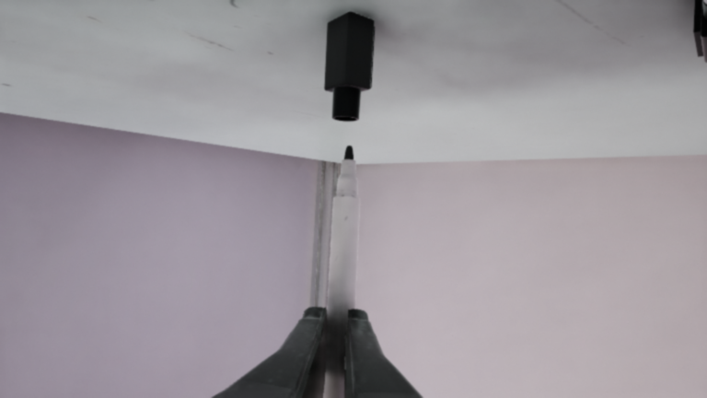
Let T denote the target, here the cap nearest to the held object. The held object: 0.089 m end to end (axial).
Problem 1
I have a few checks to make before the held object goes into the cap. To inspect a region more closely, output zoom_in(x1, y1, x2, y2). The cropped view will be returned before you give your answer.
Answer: zoom_in(280, 100, 420, 240)
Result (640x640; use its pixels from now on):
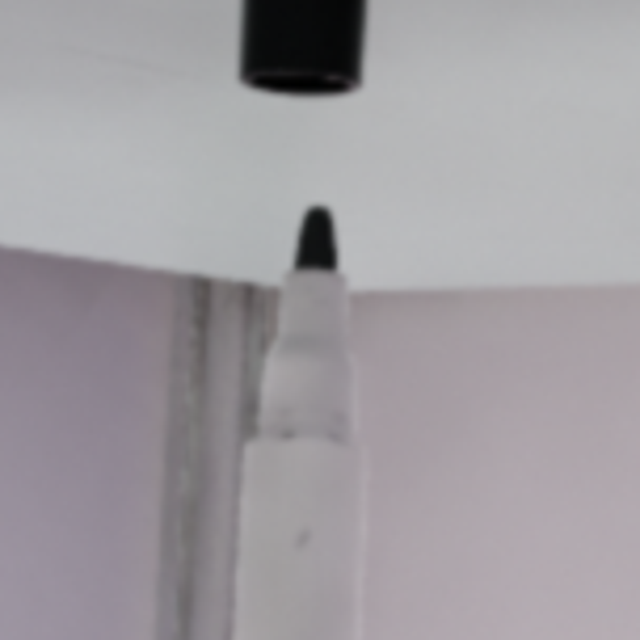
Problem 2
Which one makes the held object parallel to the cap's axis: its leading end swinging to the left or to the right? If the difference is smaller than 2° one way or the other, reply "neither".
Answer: neither
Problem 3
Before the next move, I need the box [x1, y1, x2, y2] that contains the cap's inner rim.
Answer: [249, 74, 349, 94]
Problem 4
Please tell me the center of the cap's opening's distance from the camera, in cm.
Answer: 15.3 cm
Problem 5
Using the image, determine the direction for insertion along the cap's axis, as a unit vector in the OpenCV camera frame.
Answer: [0.05, -1.00, 0.01]
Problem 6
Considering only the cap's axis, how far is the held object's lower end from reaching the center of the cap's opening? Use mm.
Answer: 9 mm
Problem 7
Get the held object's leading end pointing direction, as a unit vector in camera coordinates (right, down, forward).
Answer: [0.05, -0.99, 0.16]
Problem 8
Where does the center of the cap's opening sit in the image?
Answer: (300, 84)
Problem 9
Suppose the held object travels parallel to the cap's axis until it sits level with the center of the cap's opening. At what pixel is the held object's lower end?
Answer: (324, 92)
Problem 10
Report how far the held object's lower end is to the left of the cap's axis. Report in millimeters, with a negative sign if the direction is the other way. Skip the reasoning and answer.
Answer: -2
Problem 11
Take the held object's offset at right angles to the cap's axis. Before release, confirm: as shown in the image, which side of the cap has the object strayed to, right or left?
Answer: Right
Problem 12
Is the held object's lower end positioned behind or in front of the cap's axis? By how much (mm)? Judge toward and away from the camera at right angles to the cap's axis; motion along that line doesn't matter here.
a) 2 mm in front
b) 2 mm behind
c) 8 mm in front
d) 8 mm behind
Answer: b
